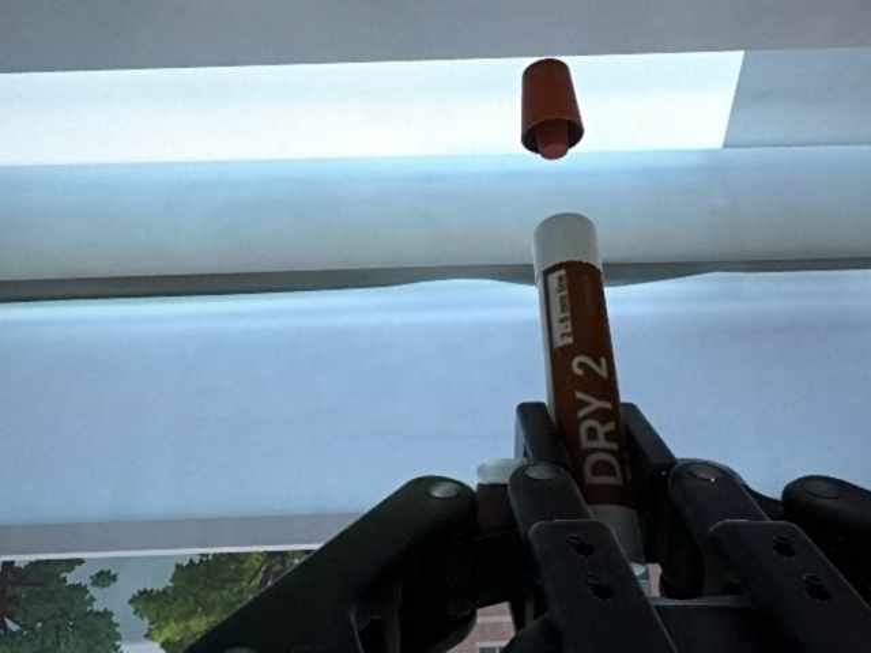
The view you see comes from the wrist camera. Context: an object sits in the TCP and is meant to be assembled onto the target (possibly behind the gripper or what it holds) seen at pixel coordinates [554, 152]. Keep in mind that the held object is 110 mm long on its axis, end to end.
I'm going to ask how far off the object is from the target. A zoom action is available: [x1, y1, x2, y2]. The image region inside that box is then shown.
[410, 80, 680, 350]
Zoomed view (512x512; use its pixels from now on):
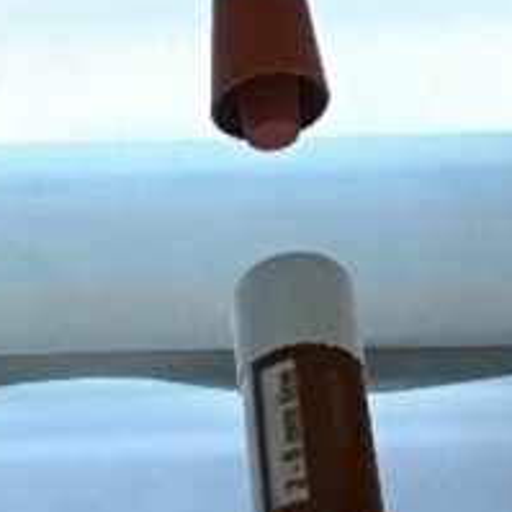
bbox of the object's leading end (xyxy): [230, 248, 352, 329]
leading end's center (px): (291, 290)
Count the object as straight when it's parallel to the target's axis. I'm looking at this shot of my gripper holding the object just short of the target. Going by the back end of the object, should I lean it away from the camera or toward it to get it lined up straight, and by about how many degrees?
Away from the camera, 14°
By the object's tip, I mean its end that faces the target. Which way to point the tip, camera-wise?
Toward the camera.
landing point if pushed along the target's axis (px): (272, 124)
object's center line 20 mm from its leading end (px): (304, 400)
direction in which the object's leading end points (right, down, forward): [0.01, -0.83, 0.55]
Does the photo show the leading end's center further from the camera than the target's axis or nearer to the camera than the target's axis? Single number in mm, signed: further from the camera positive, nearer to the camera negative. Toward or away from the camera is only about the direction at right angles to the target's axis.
-3.6
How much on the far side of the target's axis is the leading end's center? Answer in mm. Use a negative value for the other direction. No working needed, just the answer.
-3.6
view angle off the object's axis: 49°
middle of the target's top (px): (273, 137)
